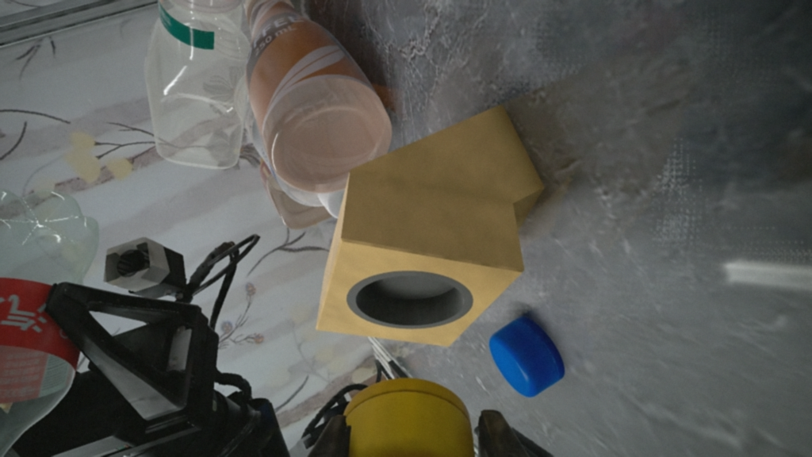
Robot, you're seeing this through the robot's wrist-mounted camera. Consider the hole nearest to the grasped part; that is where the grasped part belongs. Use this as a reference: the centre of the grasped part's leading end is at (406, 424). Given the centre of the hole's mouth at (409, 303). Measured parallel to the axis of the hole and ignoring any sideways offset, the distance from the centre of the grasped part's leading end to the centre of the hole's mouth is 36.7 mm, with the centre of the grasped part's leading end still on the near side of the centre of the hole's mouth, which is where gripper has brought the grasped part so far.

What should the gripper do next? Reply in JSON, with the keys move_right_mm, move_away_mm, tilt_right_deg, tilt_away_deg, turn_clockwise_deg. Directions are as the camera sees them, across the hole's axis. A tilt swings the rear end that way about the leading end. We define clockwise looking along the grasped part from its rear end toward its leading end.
{"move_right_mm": 0.4, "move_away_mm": 9.7, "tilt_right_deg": -1, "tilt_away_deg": 28, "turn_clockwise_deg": 0}
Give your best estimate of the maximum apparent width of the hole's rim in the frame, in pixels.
108 px
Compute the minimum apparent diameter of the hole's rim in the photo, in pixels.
49 px
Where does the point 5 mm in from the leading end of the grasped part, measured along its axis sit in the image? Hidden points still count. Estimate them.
(406, 443)
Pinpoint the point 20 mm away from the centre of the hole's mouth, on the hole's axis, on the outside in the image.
(408, 368)
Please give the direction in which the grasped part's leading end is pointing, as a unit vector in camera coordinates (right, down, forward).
[0.00, -0.43, 0.90]
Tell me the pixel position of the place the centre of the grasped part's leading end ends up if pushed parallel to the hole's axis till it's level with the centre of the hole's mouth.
(408, 287)
